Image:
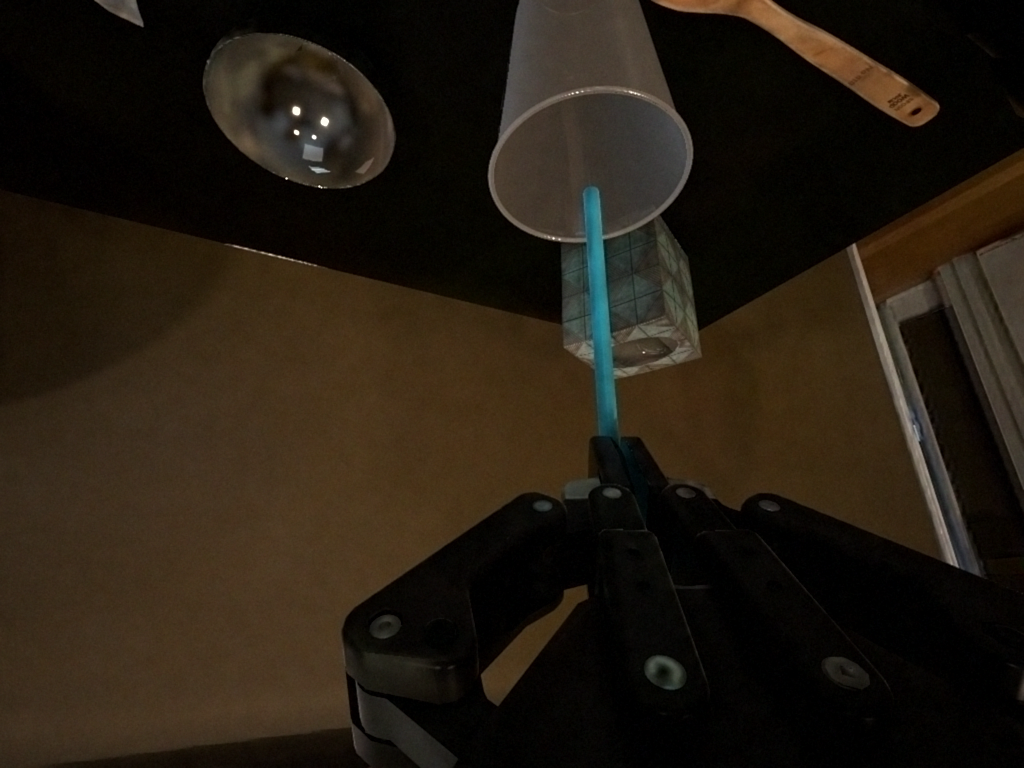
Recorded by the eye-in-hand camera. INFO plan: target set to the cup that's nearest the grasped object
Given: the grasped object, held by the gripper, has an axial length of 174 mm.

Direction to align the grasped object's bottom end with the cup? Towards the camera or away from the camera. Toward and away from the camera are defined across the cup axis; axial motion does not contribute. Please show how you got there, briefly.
Leading end at [590, 191], cup at [588, 180]
Gap along the axis ≈ 21.4 mm
Pushed straight in, it lands at [588, 154]
Its miss has a component of 25.4 px towards the camera
Scale that way ≈ 1.6 px/mm
Offset = 25.4 / 1.6 = 15.9 mm
Answer: away
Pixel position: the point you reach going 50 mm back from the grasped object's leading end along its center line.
[597, 286]
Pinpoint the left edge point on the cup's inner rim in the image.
[495, 194]
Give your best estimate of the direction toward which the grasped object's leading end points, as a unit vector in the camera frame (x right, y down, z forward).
[0.00, -0.93, 0.38]
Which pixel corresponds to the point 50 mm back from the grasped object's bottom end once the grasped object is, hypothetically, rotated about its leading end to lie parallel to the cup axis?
[598, 287]
